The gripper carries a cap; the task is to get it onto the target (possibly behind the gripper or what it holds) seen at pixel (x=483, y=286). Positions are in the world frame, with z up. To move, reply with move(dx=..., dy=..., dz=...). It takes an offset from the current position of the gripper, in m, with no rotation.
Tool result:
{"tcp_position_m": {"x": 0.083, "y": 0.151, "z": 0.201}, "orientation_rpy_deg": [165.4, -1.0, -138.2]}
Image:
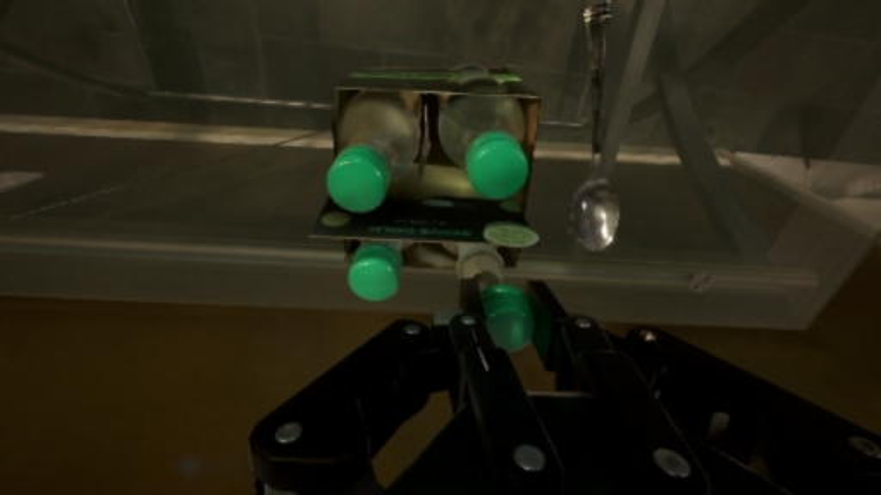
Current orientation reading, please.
[165.4, -1.0, -138.2]
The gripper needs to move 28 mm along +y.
move(dx=0.000, dy=0.028, dz=0.000)
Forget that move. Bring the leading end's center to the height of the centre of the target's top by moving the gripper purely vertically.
move(dx=0.000, dy=0.000, dz=-0.022)
